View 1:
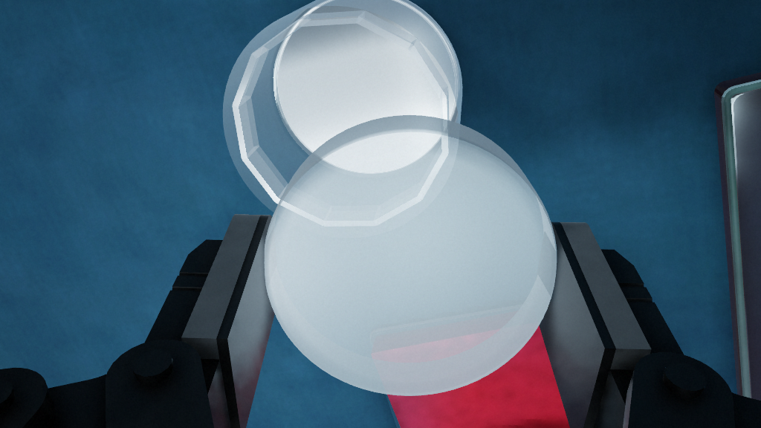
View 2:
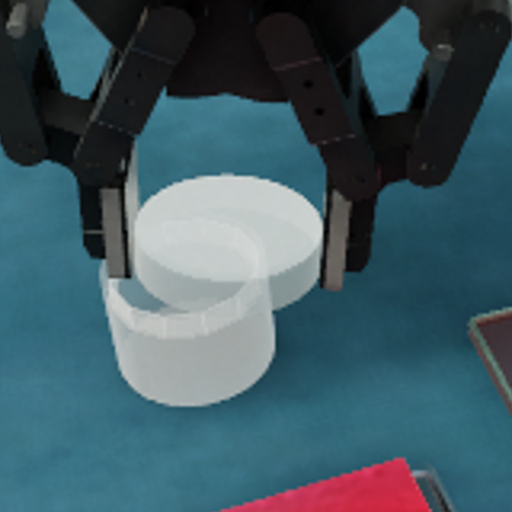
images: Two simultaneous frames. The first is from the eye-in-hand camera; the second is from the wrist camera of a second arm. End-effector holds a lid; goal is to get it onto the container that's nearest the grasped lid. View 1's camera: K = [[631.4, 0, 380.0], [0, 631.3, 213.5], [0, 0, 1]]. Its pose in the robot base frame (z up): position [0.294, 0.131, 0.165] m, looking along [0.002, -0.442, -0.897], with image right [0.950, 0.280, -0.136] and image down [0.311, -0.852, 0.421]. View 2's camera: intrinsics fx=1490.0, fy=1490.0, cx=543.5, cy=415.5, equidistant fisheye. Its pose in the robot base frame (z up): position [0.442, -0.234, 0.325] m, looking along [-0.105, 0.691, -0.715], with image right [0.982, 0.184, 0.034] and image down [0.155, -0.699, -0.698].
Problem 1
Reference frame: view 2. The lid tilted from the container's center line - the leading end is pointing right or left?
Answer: Left
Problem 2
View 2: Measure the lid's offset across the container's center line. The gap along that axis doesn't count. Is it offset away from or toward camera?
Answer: Toward
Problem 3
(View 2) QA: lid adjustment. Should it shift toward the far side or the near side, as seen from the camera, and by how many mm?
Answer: Far side, 21 mm
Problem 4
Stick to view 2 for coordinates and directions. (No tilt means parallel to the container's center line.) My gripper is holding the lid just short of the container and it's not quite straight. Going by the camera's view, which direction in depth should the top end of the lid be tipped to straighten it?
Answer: Toward the camera
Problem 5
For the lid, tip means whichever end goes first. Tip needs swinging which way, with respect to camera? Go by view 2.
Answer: Away from the camera.
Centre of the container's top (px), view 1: (340, 129)
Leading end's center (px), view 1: (408, 248)
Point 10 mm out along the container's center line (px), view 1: (330, 144)
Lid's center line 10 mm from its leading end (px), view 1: (409, 270)
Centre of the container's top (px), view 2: (183, 266)
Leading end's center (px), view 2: (227, 259)
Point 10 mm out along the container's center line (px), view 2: (179, 241)
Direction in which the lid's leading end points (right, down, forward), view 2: [-0.14, 0.75, 0.64]
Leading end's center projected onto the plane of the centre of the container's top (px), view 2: (234, 304)
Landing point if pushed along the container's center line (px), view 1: (415, 212)
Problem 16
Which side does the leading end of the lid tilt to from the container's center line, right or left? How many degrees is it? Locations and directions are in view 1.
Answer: Left, 5.0°
